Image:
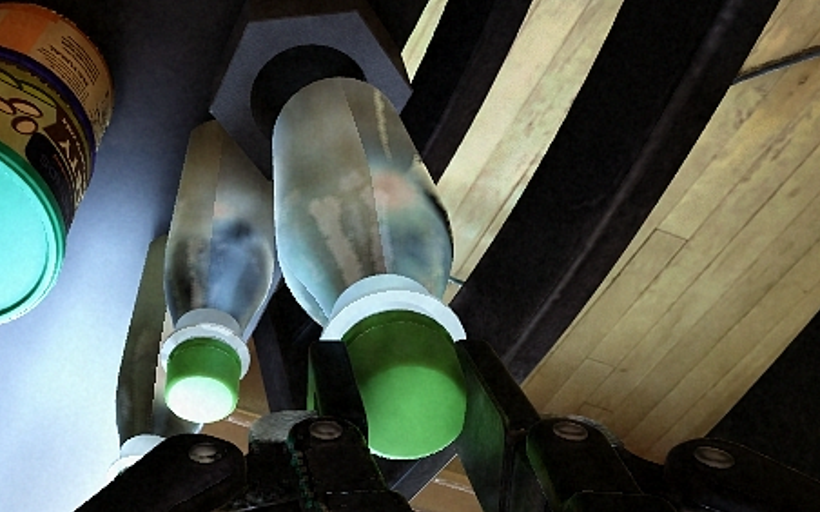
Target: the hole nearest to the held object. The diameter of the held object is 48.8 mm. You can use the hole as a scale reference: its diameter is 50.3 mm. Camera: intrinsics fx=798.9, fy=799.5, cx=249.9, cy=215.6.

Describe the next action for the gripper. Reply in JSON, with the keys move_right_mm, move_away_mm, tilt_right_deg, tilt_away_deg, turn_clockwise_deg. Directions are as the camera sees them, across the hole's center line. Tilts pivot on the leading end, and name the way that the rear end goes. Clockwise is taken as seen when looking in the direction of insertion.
{"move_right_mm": -9.1, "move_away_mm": 0.8, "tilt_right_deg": -2, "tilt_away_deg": 9, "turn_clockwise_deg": 0}
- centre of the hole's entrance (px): x=310, y=101
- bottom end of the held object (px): x=337, y=140
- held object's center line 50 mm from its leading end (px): x=350, y=191
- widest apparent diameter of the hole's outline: 121 px
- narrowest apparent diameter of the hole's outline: 109 px
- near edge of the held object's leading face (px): x=330, y=77
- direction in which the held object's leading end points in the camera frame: [0.02, -0.41, 0.91]
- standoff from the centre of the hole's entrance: 38.3 mm
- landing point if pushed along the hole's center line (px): x=331, y=97
